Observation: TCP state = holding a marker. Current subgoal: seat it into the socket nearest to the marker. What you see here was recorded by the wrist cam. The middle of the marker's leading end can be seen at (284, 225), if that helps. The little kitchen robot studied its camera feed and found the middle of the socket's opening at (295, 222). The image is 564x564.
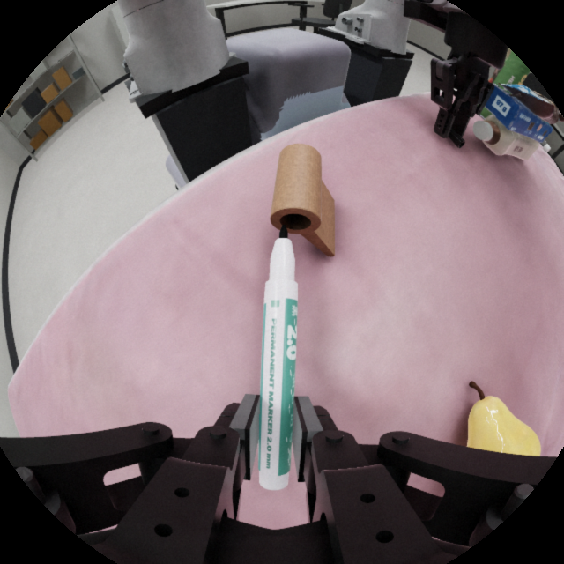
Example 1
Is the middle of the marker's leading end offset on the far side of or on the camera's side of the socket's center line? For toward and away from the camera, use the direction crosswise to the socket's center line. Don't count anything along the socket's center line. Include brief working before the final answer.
Leading end at (284, 225), socket at (295, 222)
Gap along the axis ≈ 1.3 mm
Pushed straight in, it lands at (284, 223)
Its miss has a component of 2.3 px away from the camera
Scale that way ≈ 0.97 px/mm
Offset = 2.3 / 0.97 = 2.4 mm
Final answer: Far side
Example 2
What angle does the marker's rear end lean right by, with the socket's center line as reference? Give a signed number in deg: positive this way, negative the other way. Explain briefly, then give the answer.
Leading end at (284, 225)
50 mm back along its center line: (280, 323)
If it were straight, that would be at (274, 323)
The difference has a component of 5.9 px right
At about 2.2 px/mm, that's 5.9 / 2.2 = 2.7 mm
Its rear end leans asin(2.7 / 50) = 3° that way, so its leading end points left
Final answer: +3
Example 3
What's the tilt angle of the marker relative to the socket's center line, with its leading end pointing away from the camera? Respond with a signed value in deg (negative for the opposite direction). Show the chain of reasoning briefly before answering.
If it were straight, the marker would be seen about 60° from end-on
It's seen about 60° from end-on
Its rear end leans 60 - 60 = 0°
Final answer: 0
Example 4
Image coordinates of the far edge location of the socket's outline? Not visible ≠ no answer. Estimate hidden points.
(294, 229)
